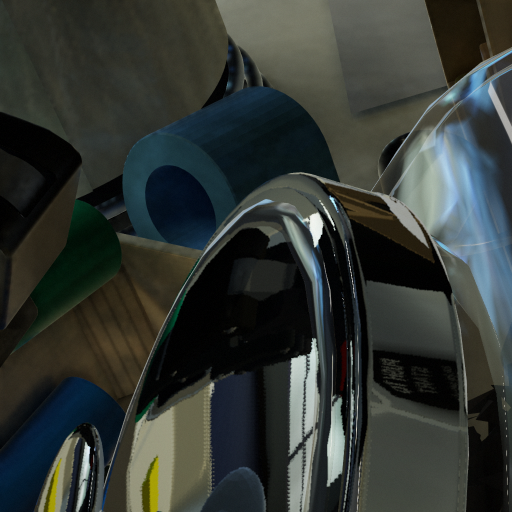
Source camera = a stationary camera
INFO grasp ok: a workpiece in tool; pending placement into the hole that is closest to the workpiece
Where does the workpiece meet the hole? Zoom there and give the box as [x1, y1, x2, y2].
[0, 80, 290, 370]
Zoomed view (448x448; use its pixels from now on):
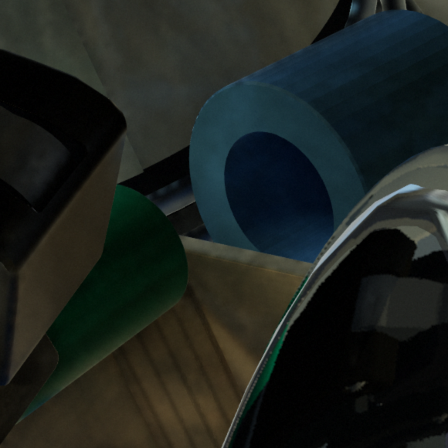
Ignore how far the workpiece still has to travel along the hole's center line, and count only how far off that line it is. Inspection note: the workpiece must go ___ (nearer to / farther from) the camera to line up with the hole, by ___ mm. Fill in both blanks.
Nearer to, 2 mm
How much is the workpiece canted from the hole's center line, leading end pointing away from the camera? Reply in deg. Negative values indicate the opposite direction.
3
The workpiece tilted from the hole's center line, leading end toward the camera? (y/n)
no
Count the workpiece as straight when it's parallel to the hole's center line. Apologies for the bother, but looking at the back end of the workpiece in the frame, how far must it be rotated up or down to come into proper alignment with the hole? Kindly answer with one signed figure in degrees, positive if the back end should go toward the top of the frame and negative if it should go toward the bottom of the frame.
+6°
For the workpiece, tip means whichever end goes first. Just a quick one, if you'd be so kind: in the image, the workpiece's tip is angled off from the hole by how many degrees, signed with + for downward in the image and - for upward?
-6°
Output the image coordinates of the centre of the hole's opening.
(278, 200)
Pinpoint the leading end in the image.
(133, 246)
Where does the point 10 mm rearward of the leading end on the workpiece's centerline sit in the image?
(100, 270)
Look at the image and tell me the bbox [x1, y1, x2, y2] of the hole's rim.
[224, 131, 333, 267]
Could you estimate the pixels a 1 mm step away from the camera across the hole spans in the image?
3.2
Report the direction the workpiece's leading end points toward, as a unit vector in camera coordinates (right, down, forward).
[0.56, -0.46, 0.70]
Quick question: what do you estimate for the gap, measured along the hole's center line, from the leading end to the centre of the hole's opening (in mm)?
36 mm
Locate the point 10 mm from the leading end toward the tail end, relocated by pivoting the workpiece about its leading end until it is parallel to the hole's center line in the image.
(96, 266)
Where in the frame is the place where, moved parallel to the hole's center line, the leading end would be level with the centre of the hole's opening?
(260, 178)
